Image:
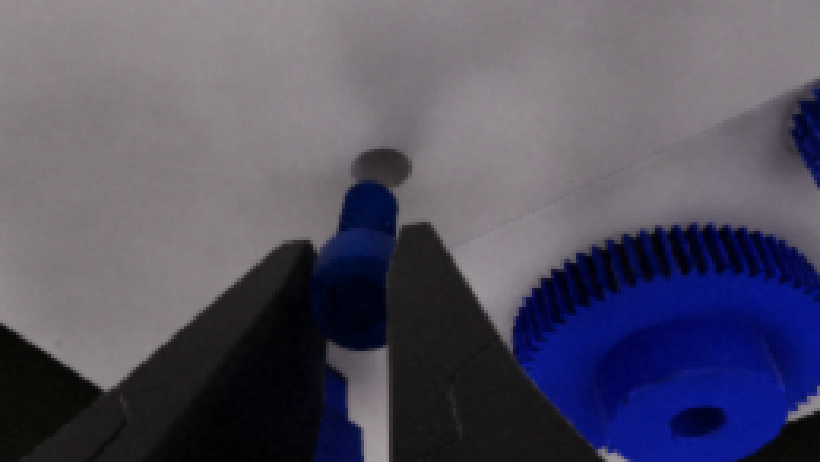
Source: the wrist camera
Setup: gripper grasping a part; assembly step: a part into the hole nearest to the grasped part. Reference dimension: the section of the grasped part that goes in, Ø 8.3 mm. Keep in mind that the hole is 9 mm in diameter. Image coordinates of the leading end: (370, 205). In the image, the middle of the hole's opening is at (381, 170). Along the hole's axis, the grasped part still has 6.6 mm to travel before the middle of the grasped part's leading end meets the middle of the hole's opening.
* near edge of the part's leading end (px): (369, 179)
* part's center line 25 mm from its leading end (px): (359, 291)
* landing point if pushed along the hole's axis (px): (368, 172)
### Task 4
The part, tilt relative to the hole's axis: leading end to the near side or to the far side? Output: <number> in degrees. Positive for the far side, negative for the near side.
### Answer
26
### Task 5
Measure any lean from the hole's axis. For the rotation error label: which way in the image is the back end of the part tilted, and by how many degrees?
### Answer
Left, 5°
